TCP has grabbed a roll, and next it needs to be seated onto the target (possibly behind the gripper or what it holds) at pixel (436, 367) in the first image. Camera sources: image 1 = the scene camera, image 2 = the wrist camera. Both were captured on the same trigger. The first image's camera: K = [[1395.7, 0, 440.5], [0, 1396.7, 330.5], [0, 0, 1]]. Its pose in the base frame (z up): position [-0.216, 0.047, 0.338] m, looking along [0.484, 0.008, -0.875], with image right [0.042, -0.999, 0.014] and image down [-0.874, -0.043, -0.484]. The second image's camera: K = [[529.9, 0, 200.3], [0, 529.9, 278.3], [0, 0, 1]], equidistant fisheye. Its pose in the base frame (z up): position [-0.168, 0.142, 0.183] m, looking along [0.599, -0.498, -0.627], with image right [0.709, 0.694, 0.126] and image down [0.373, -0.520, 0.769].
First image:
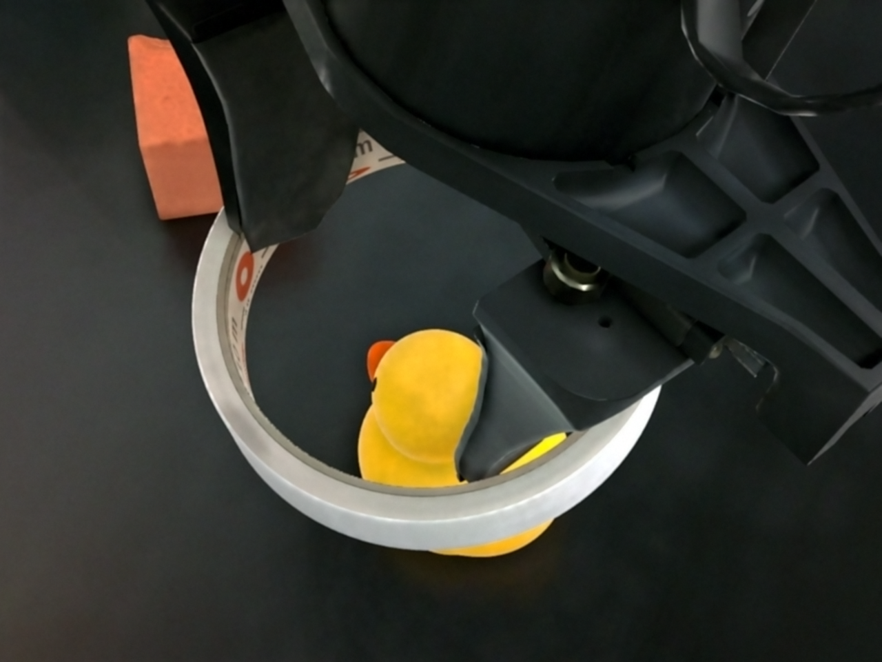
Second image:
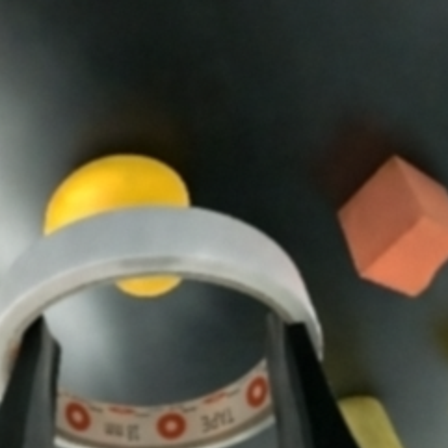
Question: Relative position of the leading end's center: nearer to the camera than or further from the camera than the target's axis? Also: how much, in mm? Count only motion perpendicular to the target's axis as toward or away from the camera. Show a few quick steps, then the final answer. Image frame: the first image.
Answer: The first image: leading end at [437, 328], target at [436, 367]
The second image: leading end at [151, 332], target at [148, 284]
Let g be the gap along the axis, d the offset away from the first image's camera, and s the offset to the right in the first image
s ≈ -0.1 mm
In the first image it looks 7.8 mm out along the axis: 0.46 g + 0.89 d = 7.8
In the second image it looks 13.6 mm out along the axis: 0.78 g + 0.42 d + 0.47 s = 13.6
Solving: g = 17.7 mm, d = -0.4 mm
Answer: nearer, 0.4 mm
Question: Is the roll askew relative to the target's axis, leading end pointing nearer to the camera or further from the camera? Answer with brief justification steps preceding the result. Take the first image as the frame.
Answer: Leading end at [437, 328]
10 mm back along its center line: [433, 305]
If it were straight, that would be at [437, 302]
The difference has a component of 3.4 px nearer to the camera
At about 4.57 px/mm, that's 3.4 / 4.57 = 0.7 mm
Its back end leans asin(0.7 / 10) = 4° that way, so its leading end points further from the camera
Answer: further
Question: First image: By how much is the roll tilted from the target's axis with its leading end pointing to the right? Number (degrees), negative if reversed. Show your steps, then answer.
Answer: Leading end at [437, 328]
10 mm back along its center line: [433, 305]
If it were straight, that would be at [437, 302]
The difference has a component of 4.7 px to the left
At about 5.28 px/mm, that's 4.7 / 5.28 = 0.9 mm
Its back end leans asin(0.9 / 10) = 5° that way, so its leading end points to the right
Answer: 5
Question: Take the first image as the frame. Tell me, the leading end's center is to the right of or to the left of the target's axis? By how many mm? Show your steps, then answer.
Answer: Leading end at [437, 328], target at [436, 367]
Gap along the axis ≈ 17.8 mm
Pushed straight on, it lands at [436, 369]
Its miss has a component of 0.6 px to the left
Scale that way ≈ 4.83 px/mm
Offset = 0.6 / 4.83 = 0.1 mm
Answer: left, 0.1 mm
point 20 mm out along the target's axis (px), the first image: [438, 320]
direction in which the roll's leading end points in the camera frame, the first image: [0.08, 0.42, 0.91]
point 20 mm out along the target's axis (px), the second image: [153, 339]
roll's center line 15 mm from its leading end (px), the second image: [155, 374]
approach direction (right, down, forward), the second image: [-0.13, -0.77, 0.63]
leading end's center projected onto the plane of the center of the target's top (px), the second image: [147, 283]
